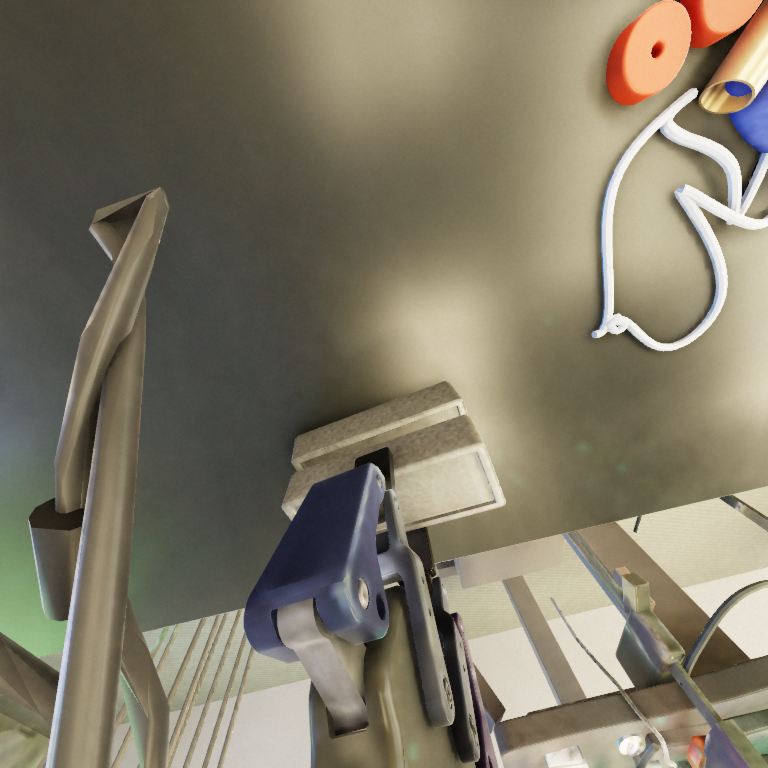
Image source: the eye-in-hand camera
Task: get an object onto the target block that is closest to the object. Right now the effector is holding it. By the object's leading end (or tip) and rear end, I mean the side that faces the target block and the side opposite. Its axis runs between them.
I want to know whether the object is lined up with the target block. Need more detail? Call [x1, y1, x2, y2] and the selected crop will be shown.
[190, 300, 510, 620]
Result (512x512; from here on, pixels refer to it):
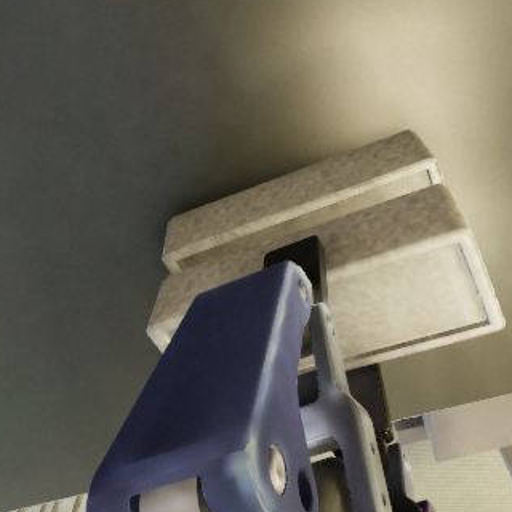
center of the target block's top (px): [314, 249]
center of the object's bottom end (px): [317, 272]
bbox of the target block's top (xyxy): [158, 154, 462, 332]
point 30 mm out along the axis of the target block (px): [323, 299]
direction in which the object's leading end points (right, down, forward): [0.05, -0.41, 0.91]
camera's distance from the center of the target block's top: 20.8 cm
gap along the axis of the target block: 11.2 mm
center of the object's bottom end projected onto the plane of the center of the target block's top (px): [314, 254]
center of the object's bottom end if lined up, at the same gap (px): [317, 266]
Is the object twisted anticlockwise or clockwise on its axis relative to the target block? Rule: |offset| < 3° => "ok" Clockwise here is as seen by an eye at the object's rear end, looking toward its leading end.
anticlockwise
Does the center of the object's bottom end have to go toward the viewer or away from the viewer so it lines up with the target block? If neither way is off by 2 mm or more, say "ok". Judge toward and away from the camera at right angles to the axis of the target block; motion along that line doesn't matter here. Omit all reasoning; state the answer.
toward
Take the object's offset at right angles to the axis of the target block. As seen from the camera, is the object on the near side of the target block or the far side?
far
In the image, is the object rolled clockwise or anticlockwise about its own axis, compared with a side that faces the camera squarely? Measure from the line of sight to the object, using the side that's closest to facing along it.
anticlockwise
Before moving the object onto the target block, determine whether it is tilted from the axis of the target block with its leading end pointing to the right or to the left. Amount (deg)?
right, 8°
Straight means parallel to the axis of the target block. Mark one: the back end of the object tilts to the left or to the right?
left
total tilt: 8°
